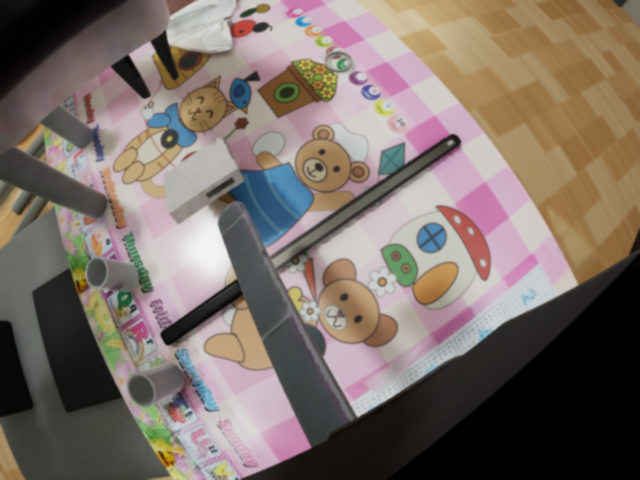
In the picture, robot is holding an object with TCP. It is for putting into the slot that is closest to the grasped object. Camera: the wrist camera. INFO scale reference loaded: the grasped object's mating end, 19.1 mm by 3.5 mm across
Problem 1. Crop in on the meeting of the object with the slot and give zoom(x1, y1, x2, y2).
zoom(150, 140, 310, 300)
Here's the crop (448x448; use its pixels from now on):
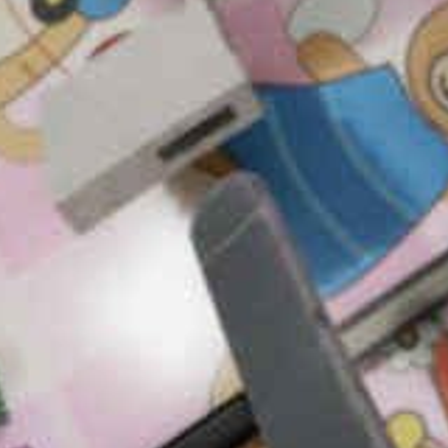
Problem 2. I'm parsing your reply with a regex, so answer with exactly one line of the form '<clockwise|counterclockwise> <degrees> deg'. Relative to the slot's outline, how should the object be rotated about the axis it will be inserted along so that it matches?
clockwise 15 deg
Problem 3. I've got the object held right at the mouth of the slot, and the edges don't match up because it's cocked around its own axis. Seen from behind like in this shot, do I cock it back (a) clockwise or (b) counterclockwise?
a
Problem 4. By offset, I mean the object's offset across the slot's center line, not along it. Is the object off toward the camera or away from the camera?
away from the camera
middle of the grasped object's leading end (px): (219, 191)
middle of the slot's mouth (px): (196, 134)
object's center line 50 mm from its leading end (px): (289, 356)
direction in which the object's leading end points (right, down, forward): [-0.44, -0.62, 0.65]
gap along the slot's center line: 19 mm
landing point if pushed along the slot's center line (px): (200, 143)
